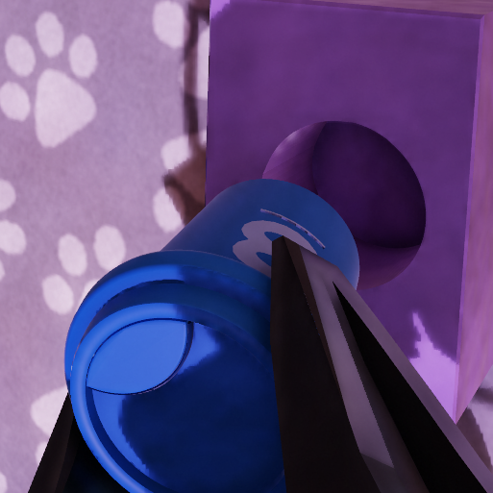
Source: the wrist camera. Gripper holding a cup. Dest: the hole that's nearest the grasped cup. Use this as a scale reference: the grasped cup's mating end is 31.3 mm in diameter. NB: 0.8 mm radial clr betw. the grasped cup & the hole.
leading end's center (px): (277, 252)
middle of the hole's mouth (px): (339, 205)
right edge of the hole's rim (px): (426, 219)
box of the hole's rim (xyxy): [260, 121, 425, 289]
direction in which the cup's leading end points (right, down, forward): [0.36, -0.30, 0.88]

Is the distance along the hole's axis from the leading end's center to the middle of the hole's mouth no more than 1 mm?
no
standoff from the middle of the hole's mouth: 32.5 mm
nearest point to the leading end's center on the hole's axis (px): (268, 257)
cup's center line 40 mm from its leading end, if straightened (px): (153, 343)
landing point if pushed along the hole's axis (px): (348, 200)

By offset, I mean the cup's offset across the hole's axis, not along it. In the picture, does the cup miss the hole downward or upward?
It misses upward in the picture.

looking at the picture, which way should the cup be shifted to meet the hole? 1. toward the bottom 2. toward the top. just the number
1

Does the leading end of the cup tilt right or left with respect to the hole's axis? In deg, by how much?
left, 9°

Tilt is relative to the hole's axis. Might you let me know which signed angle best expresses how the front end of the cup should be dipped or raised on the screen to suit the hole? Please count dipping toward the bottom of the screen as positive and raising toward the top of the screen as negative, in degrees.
+9°

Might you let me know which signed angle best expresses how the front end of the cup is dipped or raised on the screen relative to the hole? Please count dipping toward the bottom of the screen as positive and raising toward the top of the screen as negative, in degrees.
-9°
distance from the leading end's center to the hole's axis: 2.0 mm
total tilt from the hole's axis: 12°
